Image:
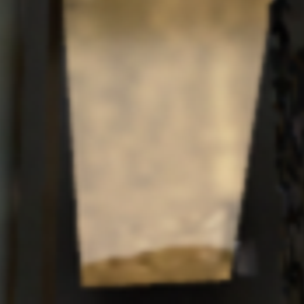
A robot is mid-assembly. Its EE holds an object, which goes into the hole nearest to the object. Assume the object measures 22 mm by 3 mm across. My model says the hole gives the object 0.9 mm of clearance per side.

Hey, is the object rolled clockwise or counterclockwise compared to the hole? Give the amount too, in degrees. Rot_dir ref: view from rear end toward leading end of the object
counterclockwise, 1 degree
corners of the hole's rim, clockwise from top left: (89, 246), (244, 241), (246, 273), (89, 279)
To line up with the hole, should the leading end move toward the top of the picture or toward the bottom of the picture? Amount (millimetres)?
up, 2.5 mm
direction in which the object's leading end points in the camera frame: [-0.04, 0.64, 0.76]
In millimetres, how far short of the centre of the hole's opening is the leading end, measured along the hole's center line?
Hard to tell from nearly end-on: roughly 0 to 17 mm. A side view would help.
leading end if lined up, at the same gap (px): (168, 256)
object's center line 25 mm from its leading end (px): (158, 203)
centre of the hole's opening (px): (167, 260)
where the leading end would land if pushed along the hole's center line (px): (155, 276)
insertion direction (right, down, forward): [-0.04, 0.54, 0.84]
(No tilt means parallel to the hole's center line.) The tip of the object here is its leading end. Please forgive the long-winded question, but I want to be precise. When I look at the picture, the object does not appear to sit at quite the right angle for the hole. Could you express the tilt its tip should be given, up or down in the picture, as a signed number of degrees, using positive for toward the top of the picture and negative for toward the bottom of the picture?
+7°
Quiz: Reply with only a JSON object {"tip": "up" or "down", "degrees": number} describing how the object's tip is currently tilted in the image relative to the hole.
{"tip": "down", "degrees": 7}
